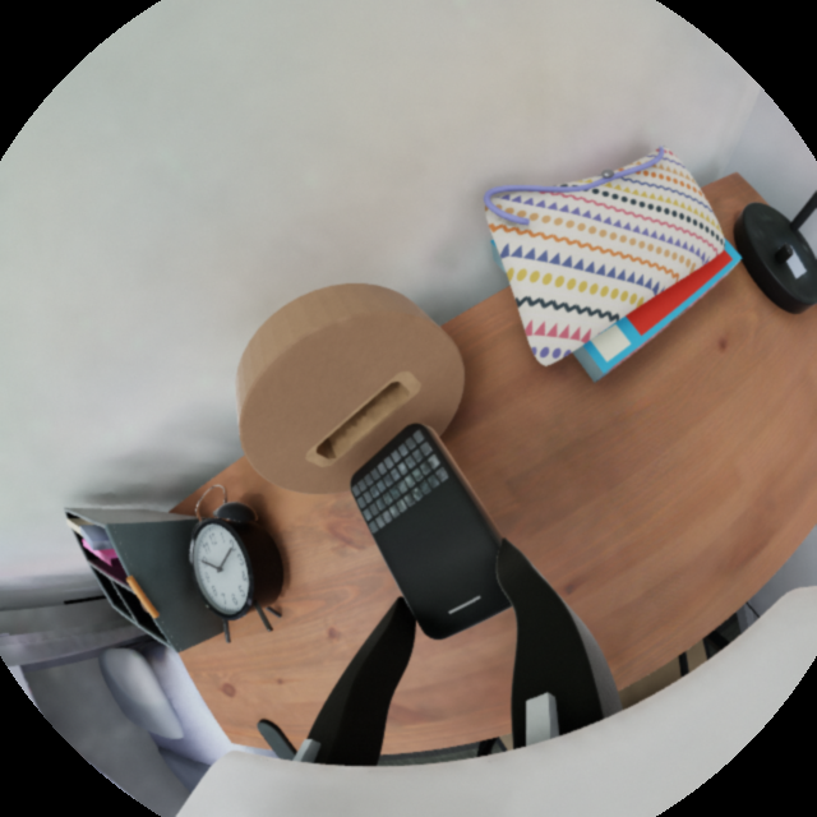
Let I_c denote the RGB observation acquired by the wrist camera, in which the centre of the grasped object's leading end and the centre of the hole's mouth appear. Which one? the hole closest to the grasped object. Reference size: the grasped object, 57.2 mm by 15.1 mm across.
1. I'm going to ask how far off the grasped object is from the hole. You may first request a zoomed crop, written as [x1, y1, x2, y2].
[200, 320, 580, 700]
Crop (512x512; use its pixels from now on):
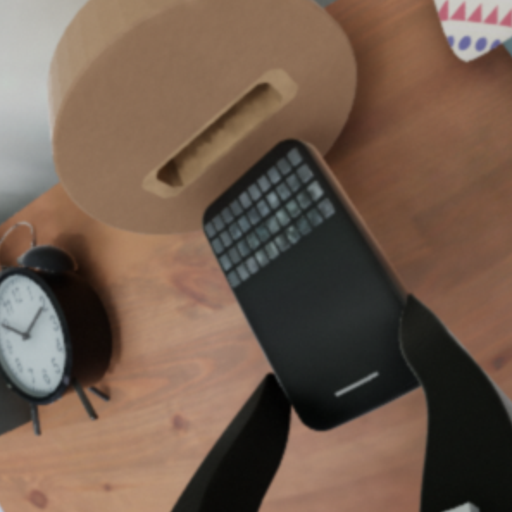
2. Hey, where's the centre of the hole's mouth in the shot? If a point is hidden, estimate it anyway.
(218, 138)
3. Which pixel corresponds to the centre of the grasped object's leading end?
(248, 176)
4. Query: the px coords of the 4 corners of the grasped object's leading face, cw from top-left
(199, 210), (283, 134), (300, 140), (219, 212)
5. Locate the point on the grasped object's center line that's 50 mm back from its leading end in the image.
(309, 285)
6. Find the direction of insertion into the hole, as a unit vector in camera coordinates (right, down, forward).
[-0.43, -0.65, 0.63]
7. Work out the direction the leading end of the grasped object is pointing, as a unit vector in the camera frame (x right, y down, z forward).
[-0.46, -0.73, 0.51]
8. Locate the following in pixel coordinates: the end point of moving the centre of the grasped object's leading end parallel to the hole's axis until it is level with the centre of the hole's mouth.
(237, 155)
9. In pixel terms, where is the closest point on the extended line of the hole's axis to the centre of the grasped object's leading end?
(228, 159)
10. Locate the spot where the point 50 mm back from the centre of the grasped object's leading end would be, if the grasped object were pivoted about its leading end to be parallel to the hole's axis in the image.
(306, 281)
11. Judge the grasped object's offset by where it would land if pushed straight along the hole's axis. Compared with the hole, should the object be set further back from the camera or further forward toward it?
Further forward
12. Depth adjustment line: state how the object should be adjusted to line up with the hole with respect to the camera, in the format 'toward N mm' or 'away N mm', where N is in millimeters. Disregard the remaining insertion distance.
toward 15.7 mm
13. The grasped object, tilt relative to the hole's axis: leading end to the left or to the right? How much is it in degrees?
0 deg
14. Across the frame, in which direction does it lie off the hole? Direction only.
right
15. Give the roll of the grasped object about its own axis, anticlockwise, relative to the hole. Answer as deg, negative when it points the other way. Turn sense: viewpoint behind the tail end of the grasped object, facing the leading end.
10
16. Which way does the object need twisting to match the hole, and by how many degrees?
Clockwise, 10°
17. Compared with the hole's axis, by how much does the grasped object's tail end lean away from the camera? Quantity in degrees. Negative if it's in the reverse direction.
8
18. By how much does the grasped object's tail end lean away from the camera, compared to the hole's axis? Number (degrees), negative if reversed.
8
